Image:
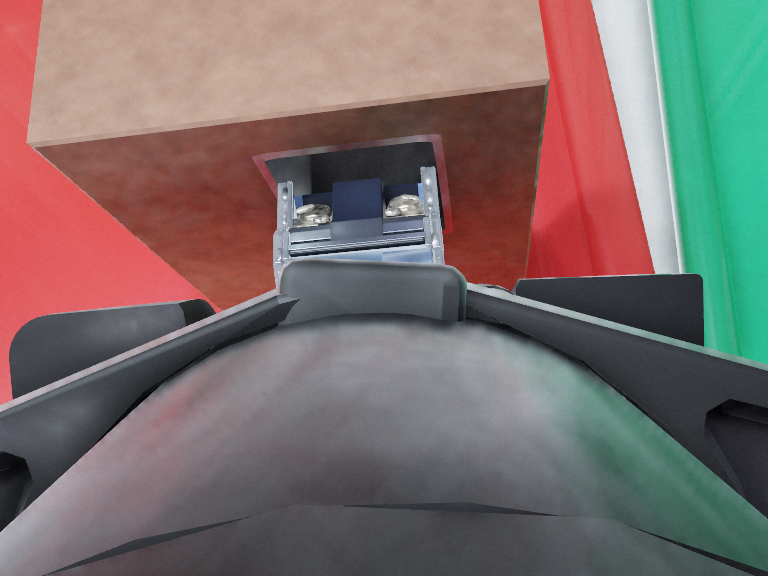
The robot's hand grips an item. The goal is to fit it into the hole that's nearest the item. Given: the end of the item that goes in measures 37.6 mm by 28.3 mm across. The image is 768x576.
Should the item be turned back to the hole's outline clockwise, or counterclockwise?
counterclockwise
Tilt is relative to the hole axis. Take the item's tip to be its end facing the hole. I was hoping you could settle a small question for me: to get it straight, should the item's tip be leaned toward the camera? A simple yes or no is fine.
Yes
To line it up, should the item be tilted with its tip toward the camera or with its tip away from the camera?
Tilt it 3.5° with its tip toward the camera.
